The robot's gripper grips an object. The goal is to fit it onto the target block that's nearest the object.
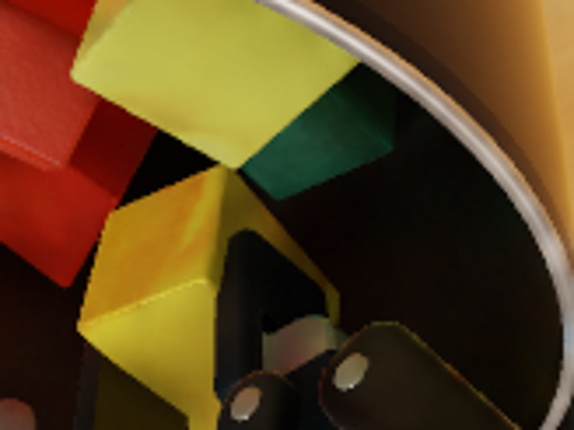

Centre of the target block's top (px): [287, 134]
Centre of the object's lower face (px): [226, 253]
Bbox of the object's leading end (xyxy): [105, 157, 342, 334]
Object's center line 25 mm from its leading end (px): [210, 355]
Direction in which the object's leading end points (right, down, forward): [0.10, -0.74, 0.66]
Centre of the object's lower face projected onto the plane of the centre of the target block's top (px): [244, 152]
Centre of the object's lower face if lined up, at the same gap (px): [272, 236]
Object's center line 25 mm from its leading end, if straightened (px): [206, 362]
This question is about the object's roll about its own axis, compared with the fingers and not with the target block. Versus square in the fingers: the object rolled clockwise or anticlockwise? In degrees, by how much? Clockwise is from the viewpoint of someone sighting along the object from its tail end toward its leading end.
Clockwise, 7°
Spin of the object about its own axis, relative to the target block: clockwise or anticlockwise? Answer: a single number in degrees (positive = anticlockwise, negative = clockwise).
-5
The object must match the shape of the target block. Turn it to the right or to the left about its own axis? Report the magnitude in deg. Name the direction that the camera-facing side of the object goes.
Left, 5°
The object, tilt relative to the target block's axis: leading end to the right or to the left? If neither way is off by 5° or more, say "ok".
ok
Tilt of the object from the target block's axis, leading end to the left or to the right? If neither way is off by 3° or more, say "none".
none
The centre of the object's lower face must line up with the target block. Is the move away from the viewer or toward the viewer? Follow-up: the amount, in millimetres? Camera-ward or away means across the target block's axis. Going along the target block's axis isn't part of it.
Toward, 7 mm
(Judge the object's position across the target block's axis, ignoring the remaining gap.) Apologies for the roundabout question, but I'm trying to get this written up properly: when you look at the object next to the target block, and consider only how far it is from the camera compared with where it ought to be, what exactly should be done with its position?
Move it closer to the camera
